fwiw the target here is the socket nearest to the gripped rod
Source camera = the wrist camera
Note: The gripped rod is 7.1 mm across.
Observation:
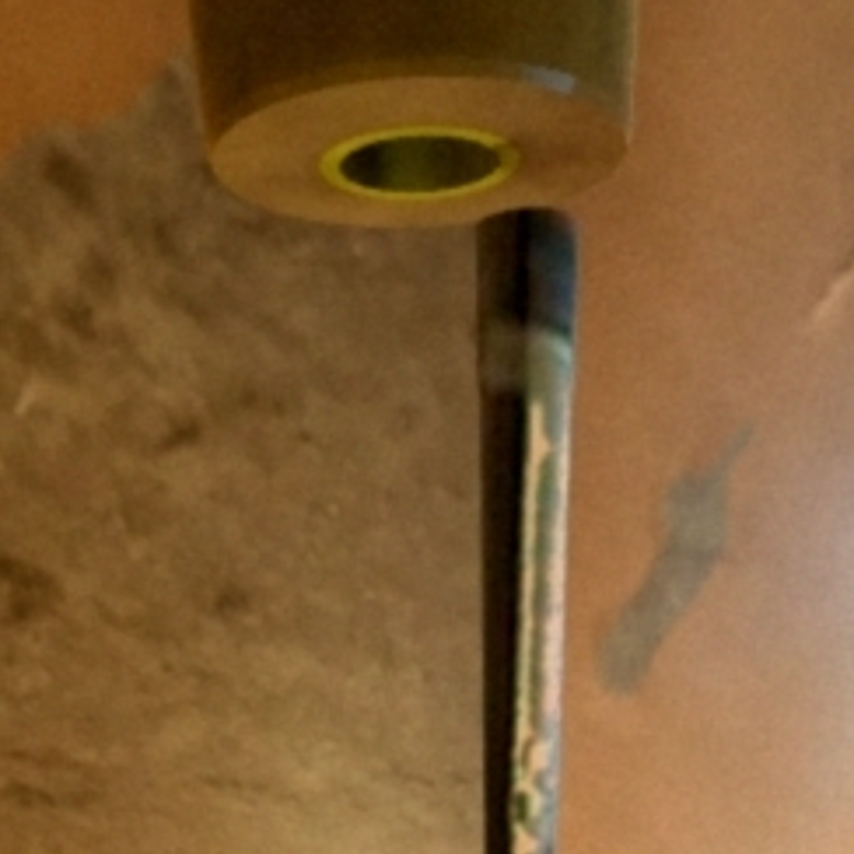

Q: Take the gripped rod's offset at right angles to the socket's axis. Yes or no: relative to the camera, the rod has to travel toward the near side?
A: No

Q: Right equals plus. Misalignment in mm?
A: 7.3 mm

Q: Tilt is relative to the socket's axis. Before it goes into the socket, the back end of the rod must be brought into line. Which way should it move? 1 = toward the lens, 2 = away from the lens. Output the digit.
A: 2
